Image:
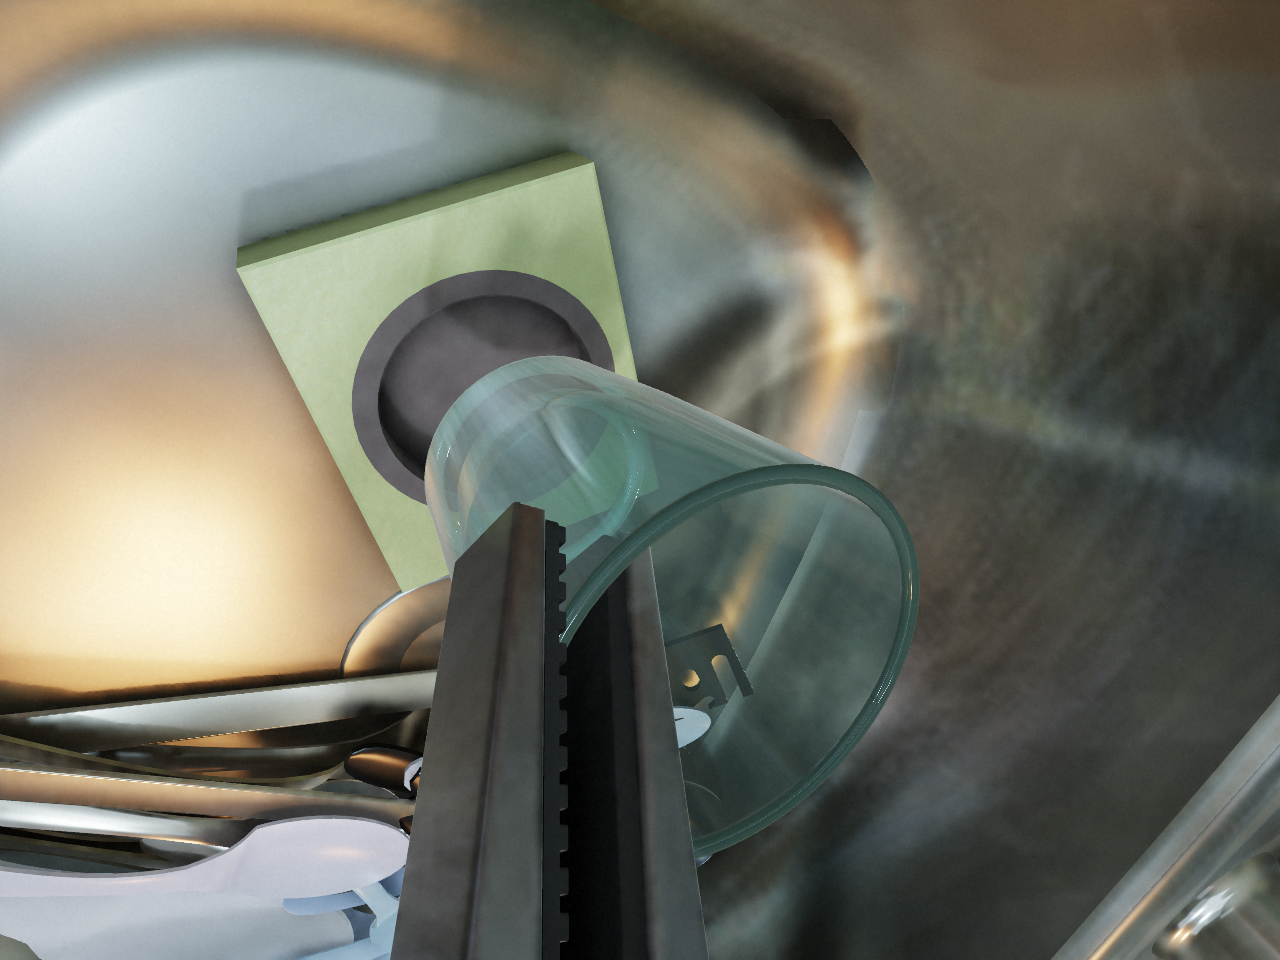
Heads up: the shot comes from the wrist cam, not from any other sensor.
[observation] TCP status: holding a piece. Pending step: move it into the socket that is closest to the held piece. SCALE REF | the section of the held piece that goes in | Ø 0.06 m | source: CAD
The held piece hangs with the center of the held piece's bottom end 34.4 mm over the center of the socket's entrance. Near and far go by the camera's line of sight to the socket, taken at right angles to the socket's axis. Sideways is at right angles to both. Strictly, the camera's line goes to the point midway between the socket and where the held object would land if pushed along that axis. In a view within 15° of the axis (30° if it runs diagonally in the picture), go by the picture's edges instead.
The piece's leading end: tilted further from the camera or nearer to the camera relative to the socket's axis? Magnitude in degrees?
further, 5 degrees
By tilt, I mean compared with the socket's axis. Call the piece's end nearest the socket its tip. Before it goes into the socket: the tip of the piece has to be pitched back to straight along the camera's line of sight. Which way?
Toward the lens
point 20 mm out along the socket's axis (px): (510, 433)
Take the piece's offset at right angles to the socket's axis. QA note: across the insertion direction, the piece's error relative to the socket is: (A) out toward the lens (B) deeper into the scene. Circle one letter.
B
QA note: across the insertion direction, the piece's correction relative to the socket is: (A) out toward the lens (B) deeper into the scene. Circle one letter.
A
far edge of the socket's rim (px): (537, 478)
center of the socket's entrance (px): (492, 401)
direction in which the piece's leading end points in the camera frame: [-0.46, -0.38, 0.80]
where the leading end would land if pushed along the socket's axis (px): (505, 407)
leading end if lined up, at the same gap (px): (525, 460)
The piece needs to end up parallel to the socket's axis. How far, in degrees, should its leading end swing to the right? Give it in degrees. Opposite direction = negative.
+7
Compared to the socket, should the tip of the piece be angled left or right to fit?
Right.
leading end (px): (539, 466)
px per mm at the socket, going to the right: 3.5
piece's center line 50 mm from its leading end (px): (626, 559)
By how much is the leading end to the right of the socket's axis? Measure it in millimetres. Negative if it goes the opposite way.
+2
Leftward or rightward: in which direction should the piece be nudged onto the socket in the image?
Leftward
